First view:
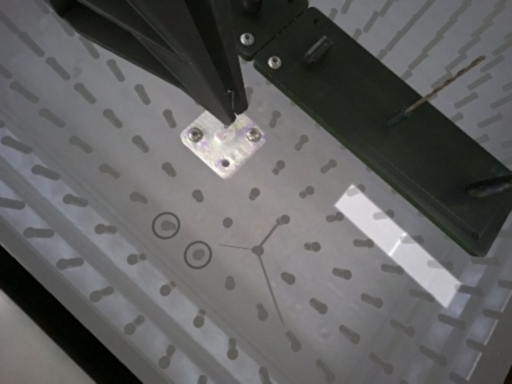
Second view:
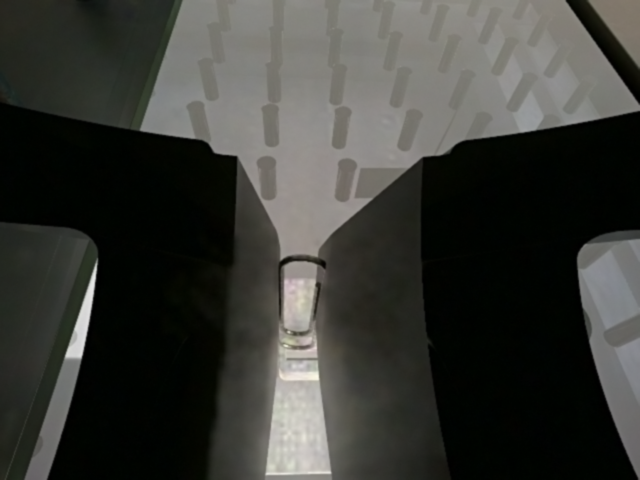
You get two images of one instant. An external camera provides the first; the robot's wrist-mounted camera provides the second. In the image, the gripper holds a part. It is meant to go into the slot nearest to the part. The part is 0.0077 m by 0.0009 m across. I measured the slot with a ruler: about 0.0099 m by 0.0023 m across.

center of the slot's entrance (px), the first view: (224, 130)
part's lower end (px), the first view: (228, 126)
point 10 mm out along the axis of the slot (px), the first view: (224, 122)
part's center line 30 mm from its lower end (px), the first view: (229, 96)
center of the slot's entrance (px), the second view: (311, 354)
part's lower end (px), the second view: (294, 348)
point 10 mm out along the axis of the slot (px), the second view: (313, 336)
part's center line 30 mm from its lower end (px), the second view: (300, 274)
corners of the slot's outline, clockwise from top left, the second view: (286, 348), (335, 348), (336, 359), (285, 360)
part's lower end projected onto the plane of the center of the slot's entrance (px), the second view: (294, 351)
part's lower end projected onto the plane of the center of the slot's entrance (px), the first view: (228, 128)
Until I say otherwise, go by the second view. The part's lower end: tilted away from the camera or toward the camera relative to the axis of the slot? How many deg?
toward, 0.2°
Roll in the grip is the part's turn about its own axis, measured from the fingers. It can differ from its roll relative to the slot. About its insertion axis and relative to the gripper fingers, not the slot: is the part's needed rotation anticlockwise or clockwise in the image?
anticlockwise
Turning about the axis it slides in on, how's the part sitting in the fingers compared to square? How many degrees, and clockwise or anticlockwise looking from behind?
6.1 degrees clockwise
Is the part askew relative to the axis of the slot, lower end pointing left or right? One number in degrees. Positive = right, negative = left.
-0.8
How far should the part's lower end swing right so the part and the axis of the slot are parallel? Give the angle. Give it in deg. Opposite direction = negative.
0.8
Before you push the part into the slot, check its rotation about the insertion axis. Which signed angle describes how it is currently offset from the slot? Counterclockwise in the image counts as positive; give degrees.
-5.9°
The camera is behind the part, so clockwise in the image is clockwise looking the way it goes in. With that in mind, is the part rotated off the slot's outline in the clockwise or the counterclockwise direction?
It's rotated off in the clockwise direction.
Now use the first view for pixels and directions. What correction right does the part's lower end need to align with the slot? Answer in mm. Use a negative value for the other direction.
-3
